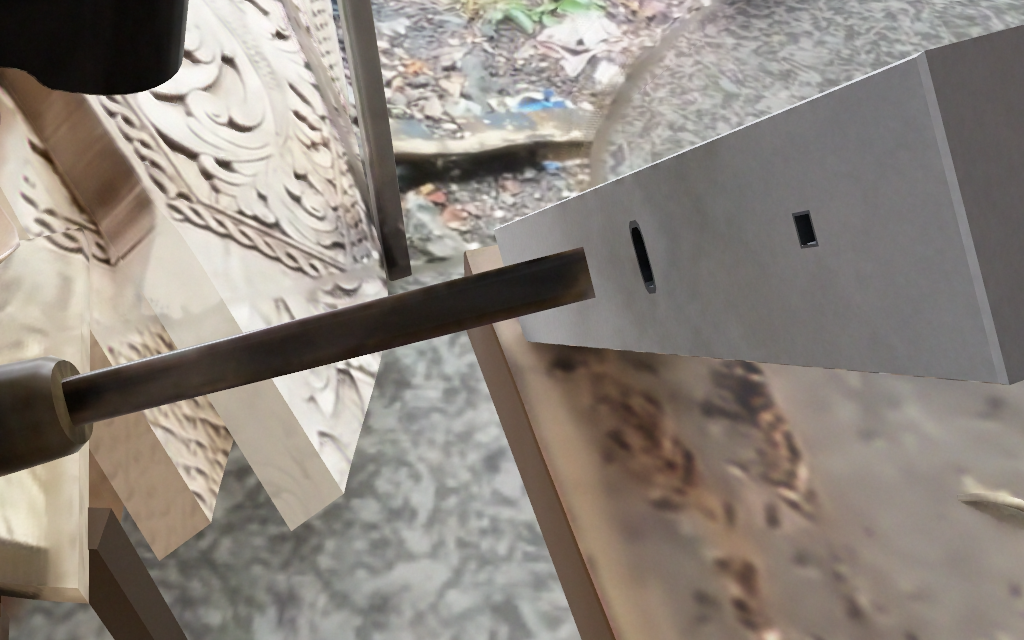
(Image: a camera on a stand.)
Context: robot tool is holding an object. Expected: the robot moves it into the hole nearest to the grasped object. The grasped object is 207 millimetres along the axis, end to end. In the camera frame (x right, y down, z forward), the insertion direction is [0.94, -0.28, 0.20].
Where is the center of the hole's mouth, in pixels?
(642, 257)
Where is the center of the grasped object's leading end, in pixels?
(589, 272)
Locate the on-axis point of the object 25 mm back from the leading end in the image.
(445, 308)
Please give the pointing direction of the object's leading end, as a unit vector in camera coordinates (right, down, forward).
[0.97, -0.24, -0.01]
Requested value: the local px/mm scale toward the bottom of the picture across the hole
5.9
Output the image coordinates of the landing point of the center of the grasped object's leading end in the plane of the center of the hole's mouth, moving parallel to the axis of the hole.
(642, 256)
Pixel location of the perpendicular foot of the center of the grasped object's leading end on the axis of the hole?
(589, 272)
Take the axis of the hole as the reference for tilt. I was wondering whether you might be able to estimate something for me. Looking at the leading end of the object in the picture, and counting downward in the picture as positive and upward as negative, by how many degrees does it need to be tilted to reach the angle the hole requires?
-2°
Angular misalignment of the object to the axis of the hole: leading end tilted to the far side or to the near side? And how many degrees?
12° to the near side
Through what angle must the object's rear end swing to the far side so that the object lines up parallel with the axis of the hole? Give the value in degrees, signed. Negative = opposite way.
-12
